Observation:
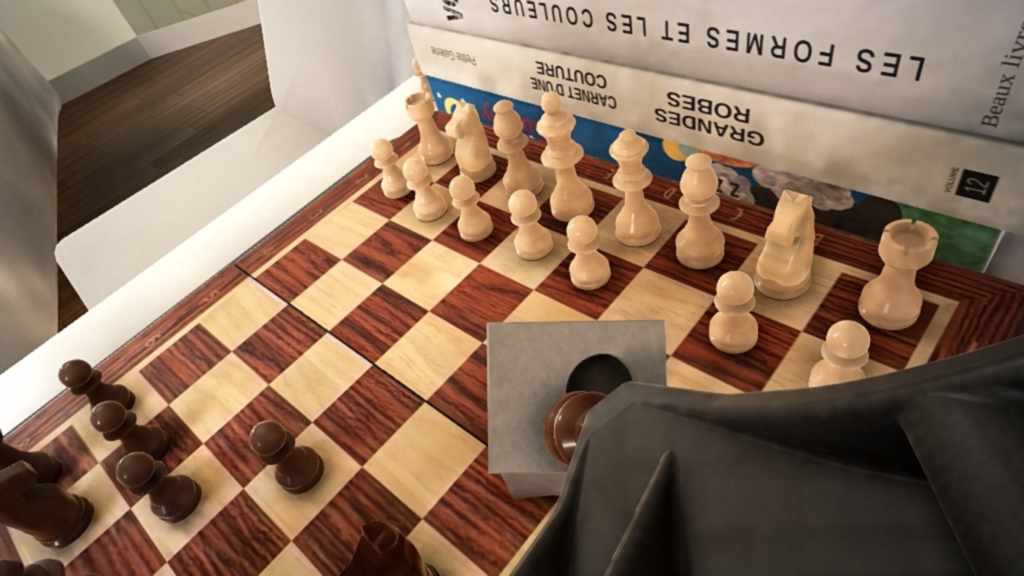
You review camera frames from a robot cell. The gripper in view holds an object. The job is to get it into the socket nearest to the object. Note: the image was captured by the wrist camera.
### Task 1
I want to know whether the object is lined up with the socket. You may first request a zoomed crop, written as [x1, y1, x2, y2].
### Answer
[500, 320, 710, 530]
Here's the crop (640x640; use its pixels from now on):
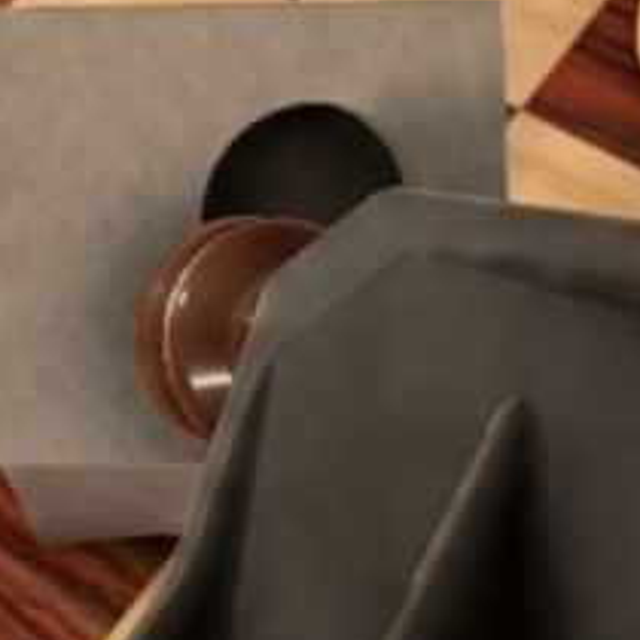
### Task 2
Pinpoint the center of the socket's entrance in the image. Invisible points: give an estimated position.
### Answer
(320, 222)
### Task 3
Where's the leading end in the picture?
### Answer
(239, 332)
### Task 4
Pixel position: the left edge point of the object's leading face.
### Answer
(133, 336)
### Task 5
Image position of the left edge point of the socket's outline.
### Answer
(201, 222)
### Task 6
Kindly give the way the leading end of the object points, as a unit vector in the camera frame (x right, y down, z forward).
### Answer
[-0.33, 0.12, 0.93]
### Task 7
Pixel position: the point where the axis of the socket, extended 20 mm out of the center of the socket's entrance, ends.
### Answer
(357, 247)
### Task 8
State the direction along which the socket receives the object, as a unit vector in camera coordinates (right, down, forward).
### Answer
[0.02, 0.08, 1.00]
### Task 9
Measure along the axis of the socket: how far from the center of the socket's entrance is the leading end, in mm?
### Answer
Can't tell exactly when looking along the axis: about 0 to 9 mm. A look from the side would help.
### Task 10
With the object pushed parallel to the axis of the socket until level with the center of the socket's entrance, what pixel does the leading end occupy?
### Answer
(232, 321)
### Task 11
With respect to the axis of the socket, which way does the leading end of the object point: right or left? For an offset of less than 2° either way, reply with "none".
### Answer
left
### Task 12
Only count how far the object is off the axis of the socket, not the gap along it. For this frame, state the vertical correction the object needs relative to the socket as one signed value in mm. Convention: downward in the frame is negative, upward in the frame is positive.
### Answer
+8 mm
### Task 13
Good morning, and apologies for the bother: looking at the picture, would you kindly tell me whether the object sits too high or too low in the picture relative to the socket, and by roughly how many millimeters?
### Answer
Too low, by 8 mm
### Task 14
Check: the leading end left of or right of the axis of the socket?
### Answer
left
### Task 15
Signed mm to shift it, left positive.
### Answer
-7 mm
